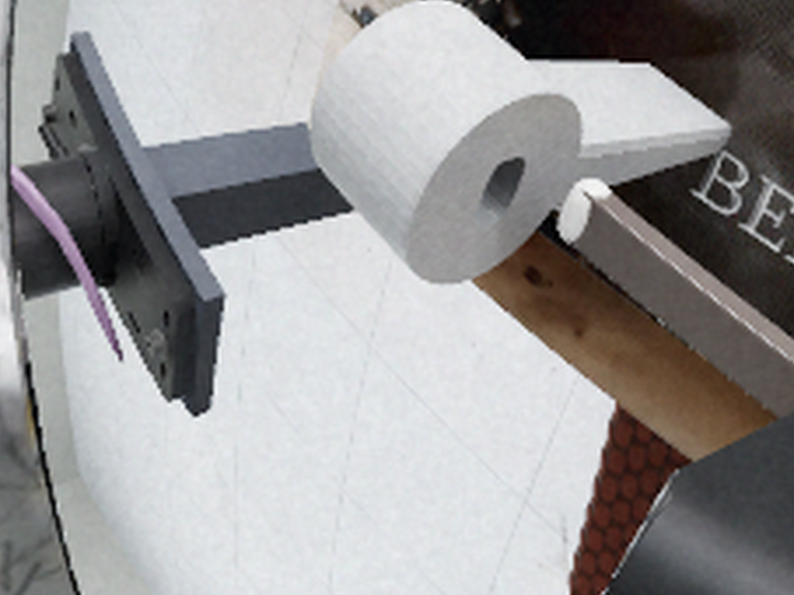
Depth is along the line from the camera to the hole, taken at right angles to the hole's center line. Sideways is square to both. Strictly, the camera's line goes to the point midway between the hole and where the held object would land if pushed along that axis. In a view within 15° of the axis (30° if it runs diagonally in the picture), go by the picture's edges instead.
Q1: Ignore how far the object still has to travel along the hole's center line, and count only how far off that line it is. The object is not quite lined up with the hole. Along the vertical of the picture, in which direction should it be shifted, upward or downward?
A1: Downward
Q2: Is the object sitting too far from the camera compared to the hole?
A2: Yes
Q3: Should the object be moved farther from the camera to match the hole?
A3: No
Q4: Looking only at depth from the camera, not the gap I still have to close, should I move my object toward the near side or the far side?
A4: Toward the near side.
